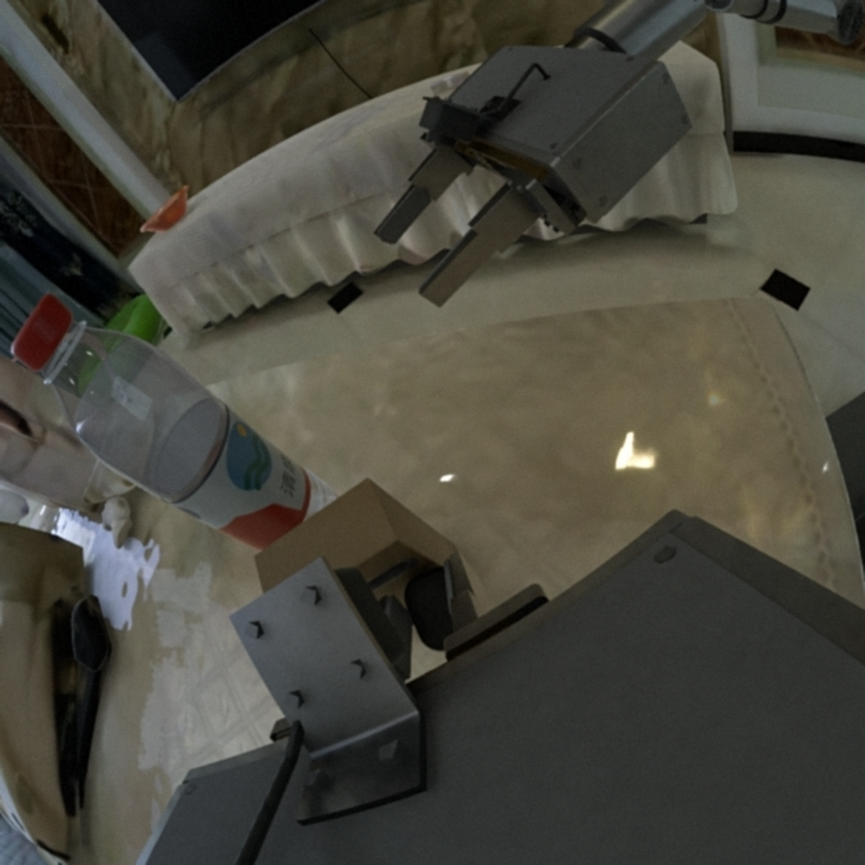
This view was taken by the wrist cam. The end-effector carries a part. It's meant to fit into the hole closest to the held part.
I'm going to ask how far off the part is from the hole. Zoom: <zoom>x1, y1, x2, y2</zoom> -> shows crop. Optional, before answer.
<zoom>300, 450, 530, 680</zoom>
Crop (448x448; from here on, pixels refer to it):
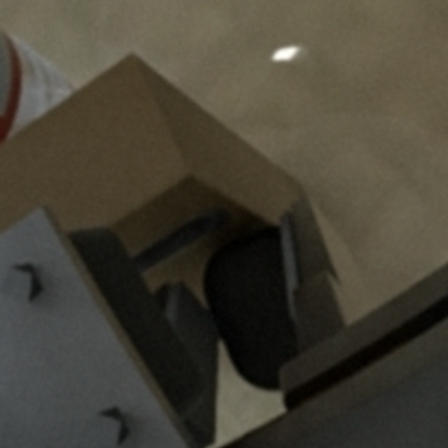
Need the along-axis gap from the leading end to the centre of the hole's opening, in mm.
0.6 mm
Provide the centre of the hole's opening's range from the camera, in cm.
17.7 cm
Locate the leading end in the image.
(244, 237)
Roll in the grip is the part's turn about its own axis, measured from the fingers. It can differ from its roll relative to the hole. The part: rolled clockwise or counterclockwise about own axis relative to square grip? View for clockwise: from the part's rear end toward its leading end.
clockwise
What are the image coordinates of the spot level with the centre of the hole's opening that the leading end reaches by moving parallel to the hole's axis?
(243, 235)
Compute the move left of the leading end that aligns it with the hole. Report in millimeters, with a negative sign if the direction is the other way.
+18.2
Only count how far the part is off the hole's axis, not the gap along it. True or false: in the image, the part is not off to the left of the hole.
True
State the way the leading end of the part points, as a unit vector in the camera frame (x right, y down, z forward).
[-0.37, -0.70, 0.61]
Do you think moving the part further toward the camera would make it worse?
No
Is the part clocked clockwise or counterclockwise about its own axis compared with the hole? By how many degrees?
clockwise, 11 degrees
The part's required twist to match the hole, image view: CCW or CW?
CCW
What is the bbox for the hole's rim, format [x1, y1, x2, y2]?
[103, 217, 216, 283]
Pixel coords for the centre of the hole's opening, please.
(159, 251)
